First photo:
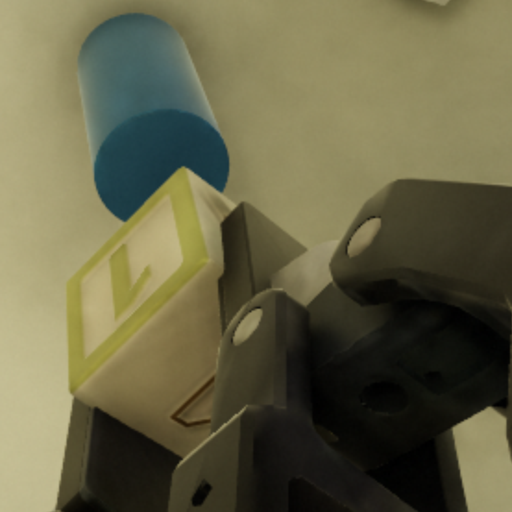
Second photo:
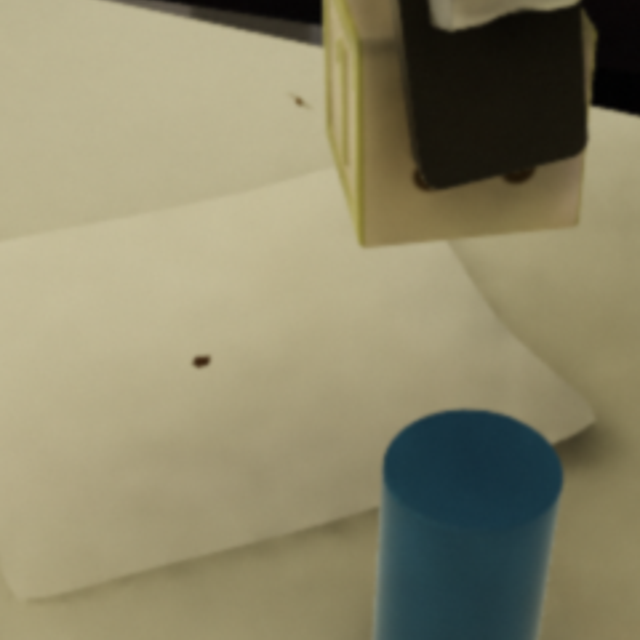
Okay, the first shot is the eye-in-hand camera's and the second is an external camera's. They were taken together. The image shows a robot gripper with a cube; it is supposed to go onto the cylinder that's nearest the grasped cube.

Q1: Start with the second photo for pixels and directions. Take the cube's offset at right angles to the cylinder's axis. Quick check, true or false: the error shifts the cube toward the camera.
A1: False
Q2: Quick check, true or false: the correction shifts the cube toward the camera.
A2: True
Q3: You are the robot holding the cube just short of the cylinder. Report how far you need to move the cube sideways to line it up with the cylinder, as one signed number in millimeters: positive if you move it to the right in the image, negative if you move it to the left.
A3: +7.6 mm
